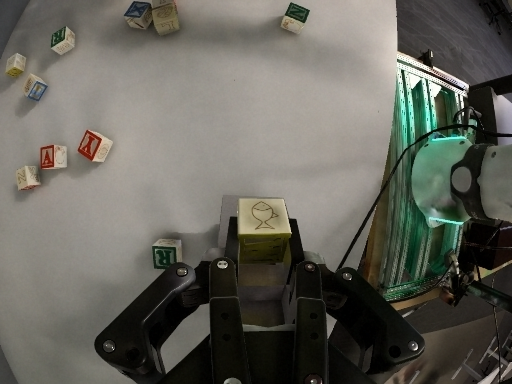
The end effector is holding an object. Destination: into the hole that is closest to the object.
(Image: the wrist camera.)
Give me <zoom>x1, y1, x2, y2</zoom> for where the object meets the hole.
<zoom>190, 180, 320, 310</zoom>
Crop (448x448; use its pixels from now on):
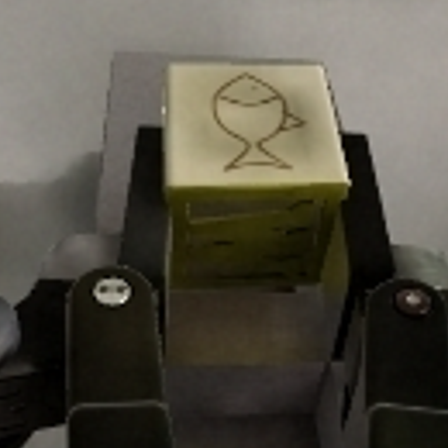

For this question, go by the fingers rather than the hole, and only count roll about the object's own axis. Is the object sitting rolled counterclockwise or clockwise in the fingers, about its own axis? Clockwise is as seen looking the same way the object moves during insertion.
counterclockwise

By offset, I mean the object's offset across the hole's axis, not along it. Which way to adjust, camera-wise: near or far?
Far.

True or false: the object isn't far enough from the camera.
True

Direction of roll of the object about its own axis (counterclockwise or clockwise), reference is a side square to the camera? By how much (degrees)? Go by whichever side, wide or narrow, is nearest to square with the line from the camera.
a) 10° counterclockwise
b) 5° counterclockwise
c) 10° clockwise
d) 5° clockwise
a

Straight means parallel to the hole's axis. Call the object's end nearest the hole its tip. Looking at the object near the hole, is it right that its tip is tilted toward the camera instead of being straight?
No
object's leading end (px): (238, 226)
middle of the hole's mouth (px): (235, 237)
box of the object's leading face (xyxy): [162, 168, 323, 291]
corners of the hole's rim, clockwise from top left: (161, 185), (298, 189), (318, 294), (160, 292)
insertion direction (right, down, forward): [-0.09, 0.86, 0.51]
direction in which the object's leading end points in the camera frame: [-0.08, 0.78, 0.62]
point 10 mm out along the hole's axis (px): (240, 203)
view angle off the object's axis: 38°
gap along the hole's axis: 11.8 mm
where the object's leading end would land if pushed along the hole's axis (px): (232, 267)
